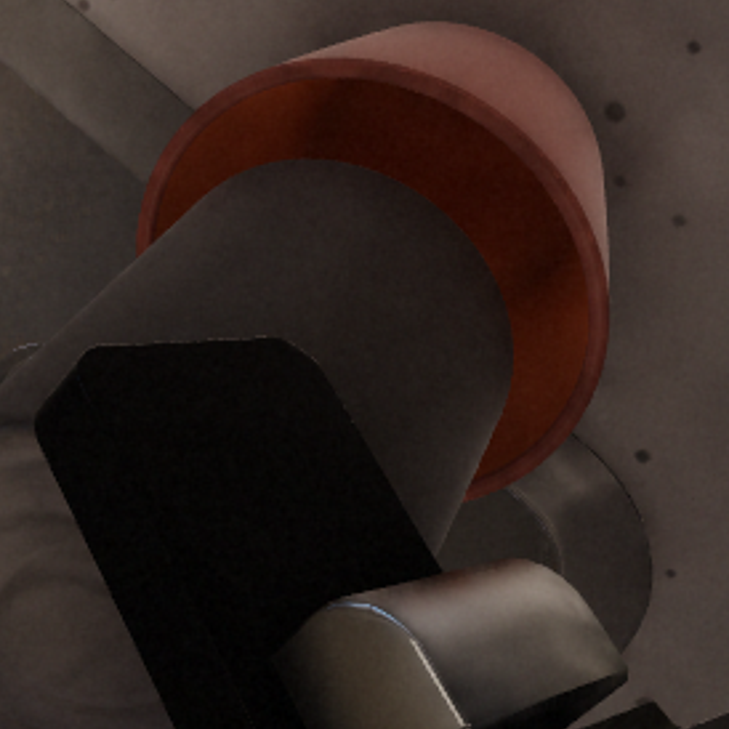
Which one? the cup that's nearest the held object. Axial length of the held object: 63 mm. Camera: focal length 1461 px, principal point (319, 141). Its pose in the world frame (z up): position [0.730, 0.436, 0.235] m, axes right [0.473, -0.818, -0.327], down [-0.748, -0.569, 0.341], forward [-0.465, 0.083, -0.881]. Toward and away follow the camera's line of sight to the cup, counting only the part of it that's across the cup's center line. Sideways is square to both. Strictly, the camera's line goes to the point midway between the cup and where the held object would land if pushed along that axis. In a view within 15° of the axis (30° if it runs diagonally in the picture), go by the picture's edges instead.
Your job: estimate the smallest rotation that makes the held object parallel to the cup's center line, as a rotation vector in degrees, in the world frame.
[0, 0, 0]

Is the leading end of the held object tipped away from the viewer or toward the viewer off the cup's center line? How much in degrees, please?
0 degrees

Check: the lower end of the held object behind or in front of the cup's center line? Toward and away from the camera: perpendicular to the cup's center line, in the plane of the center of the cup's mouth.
Behind

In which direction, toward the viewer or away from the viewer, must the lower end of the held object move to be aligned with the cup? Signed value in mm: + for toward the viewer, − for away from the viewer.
3

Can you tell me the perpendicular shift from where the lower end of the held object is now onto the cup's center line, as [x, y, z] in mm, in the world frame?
[3.2, -0.4, 0.0]

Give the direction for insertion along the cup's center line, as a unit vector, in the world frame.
[0.00, 0.00, -1.00]

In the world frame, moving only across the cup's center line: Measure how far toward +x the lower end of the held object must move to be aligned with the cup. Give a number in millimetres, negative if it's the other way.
3

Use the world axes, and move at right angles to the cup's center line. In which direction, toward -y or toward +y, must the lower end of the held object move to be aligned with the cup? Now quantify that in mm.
0 mm
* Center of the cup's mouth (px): (359, 297)
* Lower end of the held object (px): (332, 329)
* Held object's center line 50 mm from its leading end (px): (144, 591)
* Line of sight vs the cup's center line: 32 degrees
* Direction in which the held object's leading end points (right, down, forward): [0.33, -0.34, 0.88]
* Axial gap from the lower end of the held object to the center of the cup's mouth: 4 mm
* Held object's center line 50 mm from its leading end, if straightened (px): (147, 593)
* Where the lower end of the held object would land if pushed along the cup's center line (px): (343, 314)
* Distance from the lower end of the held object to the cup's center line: 3 mm
